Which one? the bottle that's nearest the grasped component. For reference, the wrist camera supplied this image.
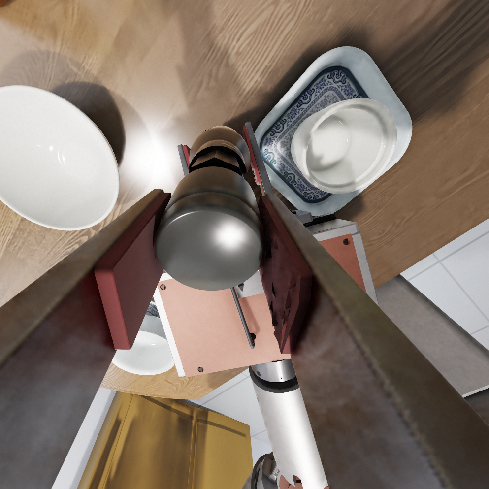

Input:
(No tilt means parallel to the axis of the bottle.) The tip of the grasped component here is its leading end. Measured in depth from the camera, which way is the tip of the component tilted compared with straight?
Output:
Toward the camera
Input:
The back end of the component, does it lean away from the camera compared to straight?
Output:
Yes
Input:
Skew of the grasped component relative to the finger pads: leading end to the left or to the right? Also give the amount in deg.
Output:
0°
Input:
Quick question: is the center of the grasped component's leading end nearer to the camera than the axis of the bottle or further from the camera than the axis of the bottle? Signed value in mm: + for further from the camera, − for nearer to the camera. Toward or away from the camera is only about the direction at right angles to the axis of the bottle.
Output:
4.3
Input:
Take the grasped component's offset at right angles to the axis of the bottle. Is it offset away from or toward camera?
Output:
Away
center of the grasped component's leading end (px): (214, 207)
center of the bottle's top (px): (215, 190)
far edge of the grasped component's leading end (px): (209, 239)
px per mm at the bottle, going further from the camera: 2.4
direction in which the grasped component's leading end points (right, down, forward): [0.00, -0.52, 0.85]
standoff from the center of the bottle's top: 7.0 mm
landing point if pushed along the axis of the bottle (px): (215, 200)
